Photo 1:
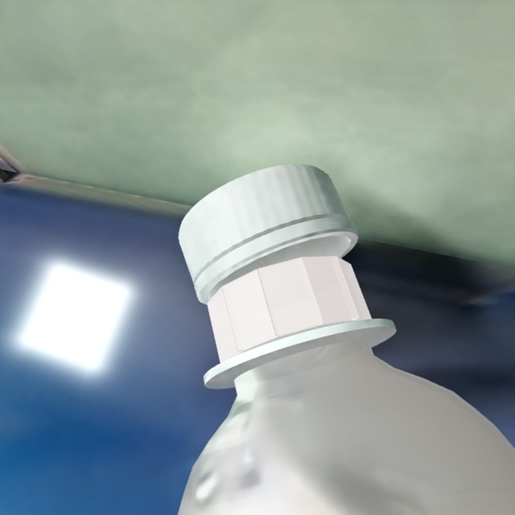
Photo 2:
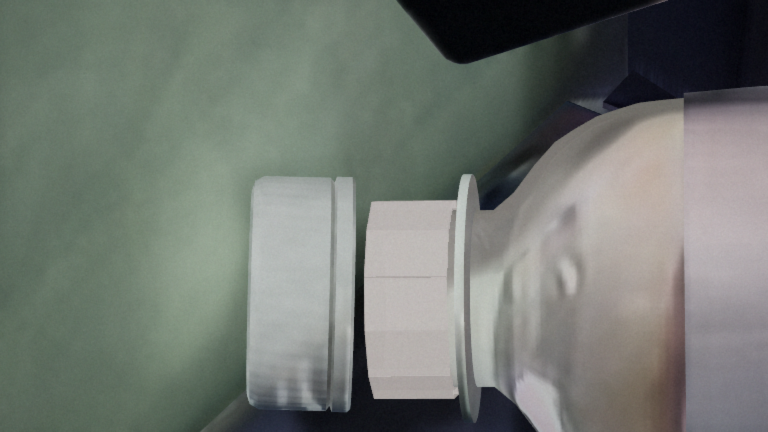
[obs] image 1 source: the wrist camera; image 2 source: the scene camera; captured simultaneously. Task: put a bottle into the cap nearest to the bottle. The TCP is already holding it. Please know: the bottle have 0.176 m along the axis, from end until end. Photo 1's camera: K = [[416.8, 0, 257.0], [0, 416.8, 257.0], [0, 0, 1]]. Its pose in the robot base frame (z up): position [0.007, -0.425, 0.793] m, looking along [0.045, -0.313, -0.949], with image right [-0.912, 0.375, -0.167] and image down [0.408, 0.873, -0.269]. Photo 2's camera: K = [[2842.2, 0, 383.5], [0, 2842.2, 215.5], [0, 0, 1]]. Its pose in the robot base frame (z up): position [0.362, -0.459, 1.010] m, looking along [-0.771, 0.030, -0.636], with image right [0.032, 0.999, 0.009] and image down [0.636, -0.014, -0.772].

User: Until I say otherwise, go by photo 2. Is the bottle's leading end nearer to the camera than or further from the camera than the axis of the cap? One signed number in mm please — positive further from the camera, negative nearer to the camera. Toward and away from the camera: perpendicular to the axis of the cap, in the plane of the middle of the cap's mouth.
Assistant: -1.5
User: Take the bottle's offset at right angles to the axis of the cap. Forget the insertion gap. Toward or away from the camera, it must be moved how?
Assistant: Away from the camera
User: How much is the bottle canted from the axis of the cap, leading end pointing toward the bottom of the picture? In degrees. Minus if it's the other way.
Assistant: 2
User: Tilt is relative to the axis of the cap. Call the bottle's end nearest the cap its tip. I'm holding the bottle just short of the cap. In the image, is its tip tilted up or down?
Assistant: Down
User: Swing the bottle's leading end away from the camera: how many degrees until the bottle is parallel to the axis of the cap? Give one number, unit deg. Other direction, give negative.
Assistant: -8
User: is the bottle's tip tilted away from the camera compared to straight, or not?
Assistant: yes
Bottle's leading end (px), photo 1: (279, 289)
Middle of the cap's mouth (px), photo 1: (280, 272)
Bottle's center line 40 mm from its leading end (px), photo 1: (338, 485)
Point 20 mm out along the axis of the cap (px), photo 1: (315, 355)
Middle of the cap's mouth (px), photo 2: (352, 294)
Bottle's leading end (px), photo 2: (375, 299)
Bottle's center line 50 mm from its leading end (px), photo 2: (680, 297)
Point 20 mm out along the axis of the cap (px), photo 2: (473, 296)
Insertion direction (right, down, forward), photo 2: [-1.00, -0.02, -0.03]
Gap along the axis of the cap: 3.8 mm
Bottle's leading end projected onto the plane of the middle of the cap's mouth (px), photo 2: (352, 298)
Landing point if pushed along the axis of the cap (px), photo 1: (273, 274)
